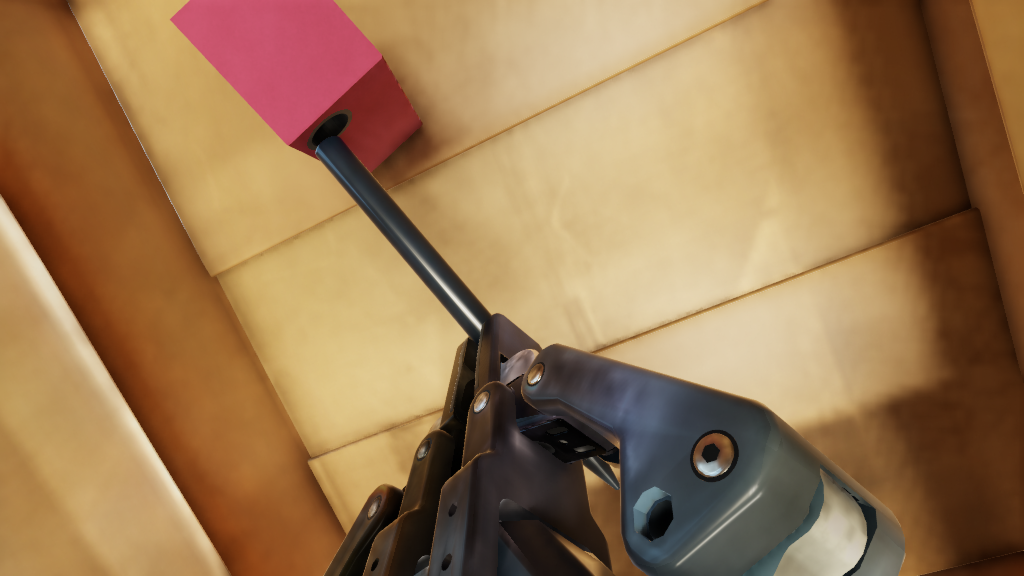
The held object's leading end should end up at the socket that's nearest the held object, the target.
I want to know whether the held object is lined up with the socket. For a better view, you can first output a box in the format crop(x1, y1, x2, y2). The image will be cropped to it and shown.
crop(270, 90, 410, 230)
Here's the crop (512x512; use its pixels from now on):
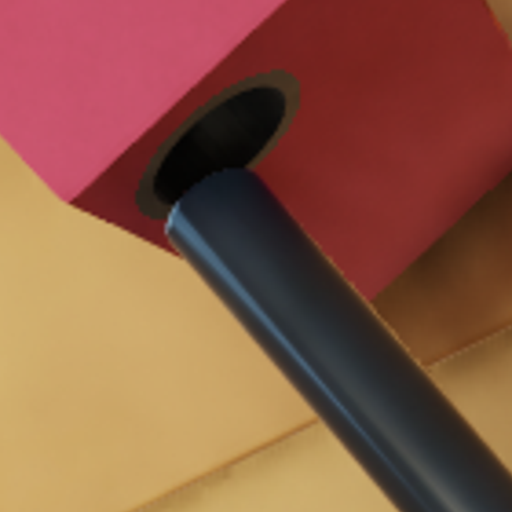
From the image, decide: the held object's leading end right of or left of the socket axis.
Left
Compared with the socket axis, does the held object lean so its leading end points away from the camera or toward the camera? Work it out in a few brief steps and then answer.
If it were straight, the held object would be seen about 70° from end-on
It's seen about 61° from end-on
Its back end leans 70 - 61 = 9° toward the camera, so its leading end points away from the camera
Final answer: Away
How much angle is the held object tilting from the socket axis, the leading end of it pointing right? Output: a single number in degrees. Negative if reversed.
2
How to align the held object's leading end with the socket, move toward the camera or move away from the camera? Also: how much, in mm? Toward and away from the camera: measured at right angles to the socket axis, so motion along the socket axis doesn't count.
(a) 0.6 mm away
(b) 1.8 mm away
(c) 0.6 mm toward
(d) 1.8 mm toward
d
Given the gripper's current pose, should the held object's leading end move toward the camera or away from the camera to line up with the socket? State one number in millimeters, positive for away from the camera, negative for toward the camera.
-1.8
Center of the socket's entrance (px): [220, 146]
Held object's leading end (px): [212, 206]
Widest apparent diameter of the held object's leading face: 112 px
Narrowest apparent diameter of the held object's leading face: 59 px
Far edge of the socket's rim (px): [241, 170]
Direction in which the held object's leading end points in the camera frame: [-0.65, -0.76, 0.06]
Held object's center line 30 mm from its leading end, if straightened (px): [444, 456]
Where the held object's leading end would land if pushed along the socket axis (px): [190, 182]
